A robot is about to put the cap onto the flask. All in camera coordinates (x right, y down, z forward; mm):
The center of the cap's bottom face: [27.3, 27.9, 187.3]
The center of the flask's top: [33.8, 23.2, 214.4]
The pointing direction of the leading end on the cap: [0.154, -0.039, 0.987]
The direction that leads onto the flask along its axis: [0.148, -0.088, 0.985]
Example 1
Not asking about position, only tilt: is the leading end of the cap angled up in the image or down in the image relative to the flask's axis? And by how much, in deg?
3 deg down
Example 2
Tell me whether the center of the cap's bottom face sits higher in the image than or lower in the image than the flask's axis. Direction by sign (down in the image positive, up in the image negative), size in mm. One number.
2.3
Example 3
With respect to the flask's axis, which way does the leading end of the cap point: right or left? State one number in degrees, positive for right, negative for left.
0
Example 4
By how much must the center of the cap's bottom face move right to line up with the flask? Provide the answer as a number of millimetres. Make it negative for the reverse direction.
2.4
